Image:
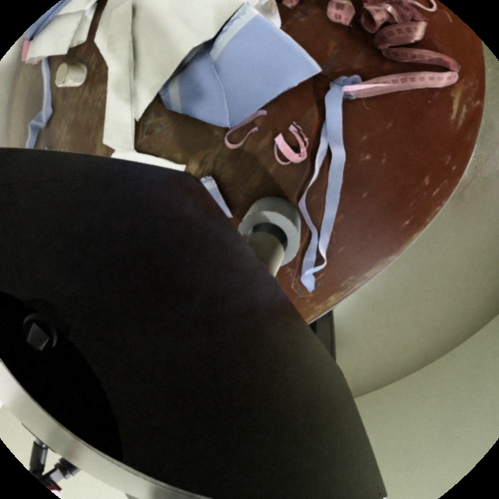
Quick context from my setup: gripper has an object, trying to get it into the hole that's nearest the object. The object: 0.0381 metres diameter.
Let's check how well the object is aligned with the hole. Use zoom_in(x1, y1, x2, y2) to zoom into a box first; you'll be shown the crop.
zoom_in(210, 200, 310, 300)
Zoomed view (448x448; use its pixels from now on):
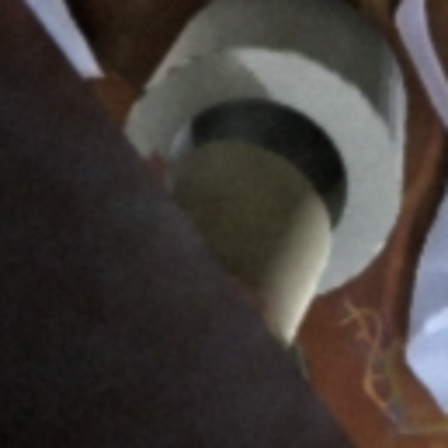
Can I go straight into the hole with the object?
No. Swing the object's tail end 8 degrees right and 2 degrees to the near side, pivoting on its leading end. Shift the object 4.9 mm to the near side. Then slide it straight in.
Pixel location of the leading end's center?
(242, 222)
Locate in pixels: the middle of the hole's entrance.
(256, 183)
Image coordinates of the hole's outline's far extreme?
(232, 256)
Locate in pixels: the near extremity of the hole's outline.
(282, 103)
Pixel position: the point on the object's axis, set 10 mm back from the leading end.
(226, 247)
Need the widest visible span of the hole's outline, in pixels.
184 px
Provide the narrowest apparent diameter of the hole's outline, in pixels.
160 px
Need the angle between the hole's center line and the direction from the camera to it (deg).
30 degrees
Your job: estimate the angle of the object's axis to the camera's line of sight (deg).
35 degrees
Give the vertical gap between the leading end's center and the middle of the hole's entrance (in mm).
8.6 mm
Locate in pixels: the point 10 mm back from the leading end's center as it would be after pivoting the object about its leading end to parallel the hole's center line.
(233, 248)
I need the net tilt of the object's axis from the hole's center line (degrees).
8 degrees
